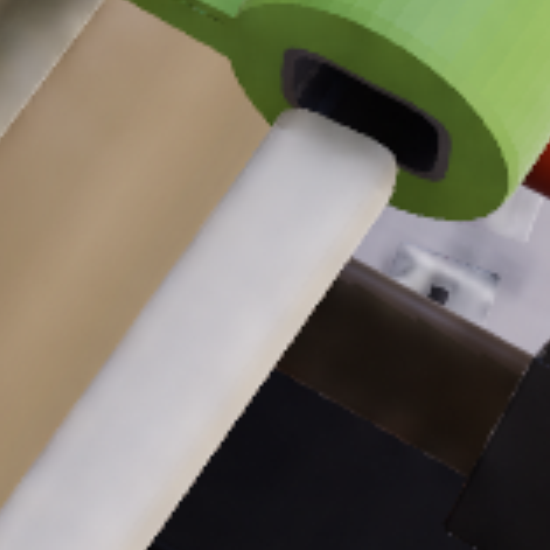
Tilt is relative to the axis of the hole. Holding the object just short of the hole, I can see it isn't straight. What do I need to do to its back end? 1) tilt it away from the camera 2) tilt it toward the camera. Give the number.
1

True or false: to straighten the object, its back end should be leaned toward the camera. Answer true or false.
false
